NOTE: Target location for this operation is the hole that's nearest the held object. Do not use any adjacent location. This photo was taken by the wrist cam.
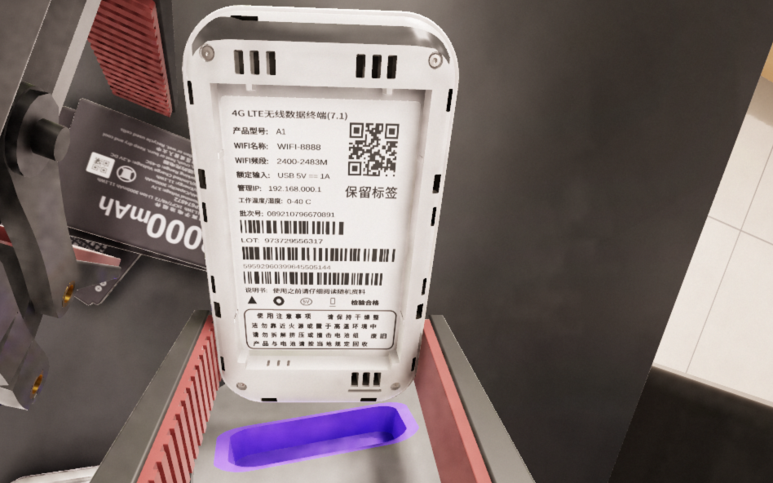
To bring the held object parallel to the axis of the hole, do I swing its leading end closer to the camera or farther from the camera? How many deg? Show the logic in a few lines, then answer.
Leading end at (319, 394)
50 mm back along its center line: (320, 258)
If it were straight, that would be at (319, 269)
The difference has a component of 12.5 px farther from the camera
At about 1.86 px/mm, that's 12.5 / 1.86 = 6.7 mm
Its tail end leans asin(6.7 / 50) = 8° that way, so its leading end points closer to the camera
So: Farther, 8 deg
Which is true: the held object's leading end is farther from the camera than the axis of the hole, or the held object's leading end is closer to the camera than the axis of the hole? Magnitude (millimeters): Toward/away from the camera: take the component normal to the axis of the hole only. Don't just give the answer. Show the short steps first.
Leading end at (319, 394), hole at (319, 434)
Gap along the axis ≈ 18.1 mm
Pushed straight in, it lands at (319, 428)
Its miss has a component of 6.5 px farther from the camera
Scale that way ≈ 2.36 px/mm
Offset = 6.5 / 2.36 = 2.8 mm
So: Farther, 2.8 mm
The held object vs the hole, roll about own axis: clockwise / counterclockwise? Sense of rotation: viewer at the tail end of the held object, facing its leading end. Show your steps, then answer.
Across its leading end, its midline runs from (250, 394) to (387, 394)
Matched to the hole, that would run from (249, 404) to (384, 385)
So it's rolled about 11° clockwise
So: Clockwise
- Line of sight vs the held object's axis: 49 deg
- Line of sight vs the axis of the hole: 36 deg
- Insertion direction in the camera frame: [-0.03, 0.83, 0.56]
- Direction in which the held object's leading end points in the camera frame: [-0.03, 0.90, 0.45]
